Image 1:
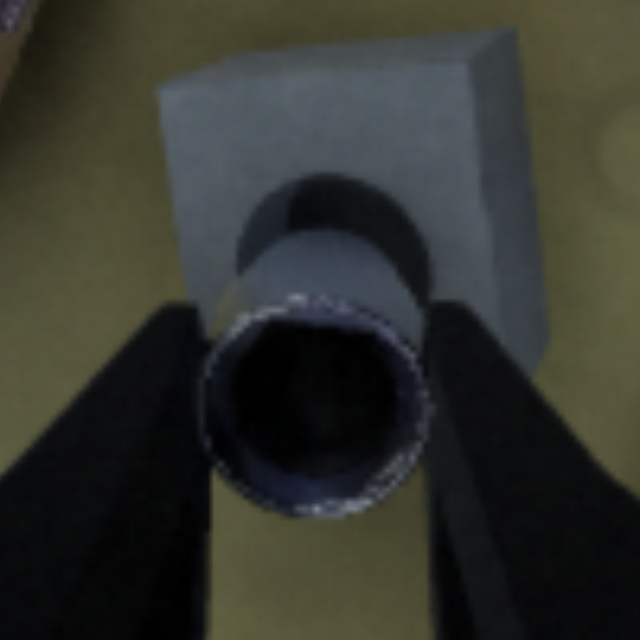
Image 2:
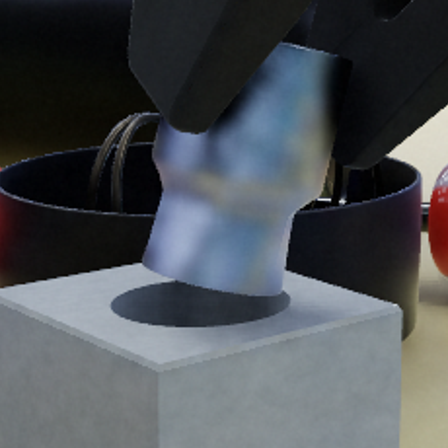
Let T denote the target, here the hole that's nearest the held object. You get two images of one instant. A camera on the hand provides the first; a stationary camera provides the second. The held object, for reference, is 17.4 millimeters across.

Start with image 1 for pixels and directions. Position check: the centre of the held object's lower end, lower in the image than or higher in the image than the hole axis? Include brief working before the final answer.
Leading end at (323, 307), hole at (332, 274)
Gap along the axis ≈ 2.9 mm
Pushed straight in, it lands at (332, 298)
Its miss has a component of 23.4 px toward the bottom of the picture
Scale that way ≈ 10.82 px/mm
Offset = 23.4 / 10.82 = 2.2 mm
Answer: Lower
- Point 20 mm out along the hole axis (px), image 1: (259, 342)
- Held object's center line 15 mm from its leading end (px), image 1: (317, 365)
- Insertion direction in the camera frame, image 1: [0.21, -0.13, 0.97]
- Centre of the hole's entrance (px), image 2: (201, 301)
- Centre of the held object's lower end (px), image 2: (211, 278)
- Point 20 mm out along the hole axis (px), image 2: (202, 108)
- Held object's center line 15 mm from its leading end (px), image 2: (247, 134)
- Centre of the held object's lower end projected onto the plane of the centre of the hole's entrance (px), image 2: (211, 306)
